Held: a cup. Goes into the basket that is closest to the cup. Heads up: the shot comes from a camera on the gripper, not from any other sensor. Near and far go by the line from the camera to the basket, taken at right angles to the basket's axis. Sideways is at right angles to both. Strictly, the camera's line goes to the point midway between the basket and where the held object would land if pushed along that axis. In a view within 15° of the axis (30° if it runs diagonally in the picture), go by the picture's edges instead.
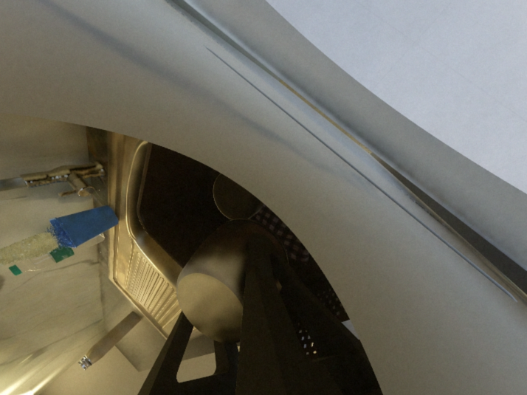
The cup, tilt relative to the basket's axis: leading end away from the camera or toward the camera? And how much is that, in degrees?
Away, 10 degrees
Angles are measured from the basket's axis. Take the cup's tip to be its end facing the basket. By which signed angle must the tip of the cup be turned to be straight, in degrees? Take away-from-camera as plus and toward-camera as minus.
-10°
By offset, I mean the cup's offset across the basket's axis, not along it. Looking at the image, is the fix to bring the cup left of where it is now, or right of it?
The fix is to bring it left.
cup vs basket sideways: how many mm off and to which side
2.8 mm, right
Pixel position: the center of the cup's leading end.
[246, 257]
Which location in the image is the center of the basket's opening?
[246, 251]
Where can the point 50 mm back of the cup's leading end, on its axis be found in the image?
[211, 305]
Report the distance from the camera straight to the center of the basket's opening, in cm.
14.1 cm
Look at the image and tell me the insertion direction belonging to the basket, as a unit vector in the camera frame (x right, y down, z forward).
[0.46, -0.41, 0.79]
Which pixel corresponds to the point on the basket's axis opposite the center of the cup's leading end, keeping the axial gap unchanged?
[243, 255]
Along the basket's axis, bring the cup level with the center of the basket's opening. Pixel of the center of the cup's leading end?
[250, 252]
